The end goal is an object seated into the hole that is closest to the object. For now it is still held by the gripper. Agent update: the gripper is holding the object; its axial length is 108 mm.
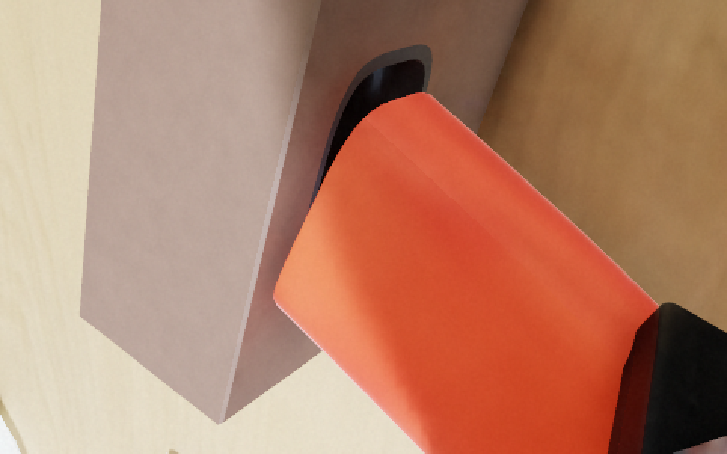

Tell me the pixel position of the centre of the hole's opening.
[359, 185]
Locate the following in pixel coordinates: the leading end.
[347, 202]
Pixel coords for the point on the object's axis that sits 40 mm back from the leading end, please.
[544, 389]
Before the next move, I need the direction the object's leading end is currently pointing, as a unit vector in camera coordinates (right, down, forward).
[-0.72, -0.67, 0.17]
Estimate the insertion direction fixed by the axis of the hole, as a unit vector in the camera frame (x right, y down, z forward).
[-0.81, -0.53, 0.24]
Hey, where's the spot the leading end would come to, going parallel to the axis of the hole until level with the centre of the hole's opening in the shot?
[329, 190]
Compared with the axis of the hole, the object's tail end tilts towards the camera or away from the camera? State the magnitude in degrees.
Away, 3.8°
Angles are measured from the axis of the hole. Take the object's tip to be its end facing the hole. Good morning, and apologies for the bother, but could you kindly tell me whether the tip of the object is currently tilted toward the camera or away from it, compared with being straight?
Toward
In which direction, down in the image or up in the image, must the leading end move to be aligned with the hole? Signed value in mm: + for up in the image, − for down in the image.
3.2
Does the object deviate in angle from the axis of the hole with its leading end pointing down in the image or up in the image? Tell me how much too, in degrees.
Up, 9.6°
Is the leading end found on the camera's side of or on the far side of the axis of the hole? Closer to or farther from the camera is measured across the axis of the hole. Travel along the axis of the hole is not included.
Camera's side
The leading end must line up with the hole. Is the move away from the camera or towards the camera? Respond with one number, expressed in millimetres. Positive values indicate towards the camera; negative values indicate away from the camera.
-8.3
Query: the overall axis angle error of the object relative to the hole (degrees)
10.4°
